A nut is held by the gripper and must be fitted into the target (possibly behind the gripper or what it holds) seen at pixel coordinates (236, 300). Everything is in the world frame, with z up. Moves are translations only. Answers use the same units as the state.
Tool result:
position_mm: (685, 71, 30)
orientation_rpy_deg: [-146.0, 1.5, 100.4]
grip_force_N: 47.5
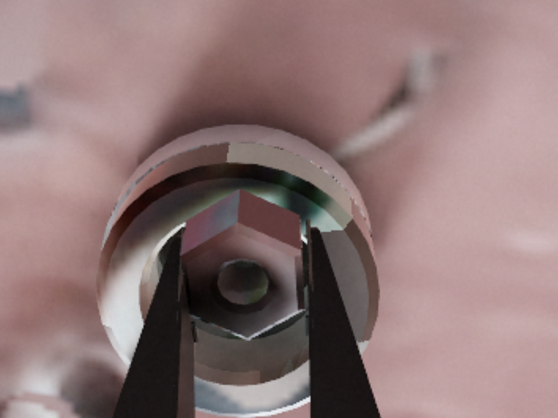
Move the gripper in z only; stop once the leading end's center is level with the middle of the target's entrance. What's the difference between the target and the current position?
(0, 0, -6)
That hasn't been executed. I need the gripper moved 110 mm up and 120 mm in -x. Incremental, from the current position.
(-120, 0, 110)
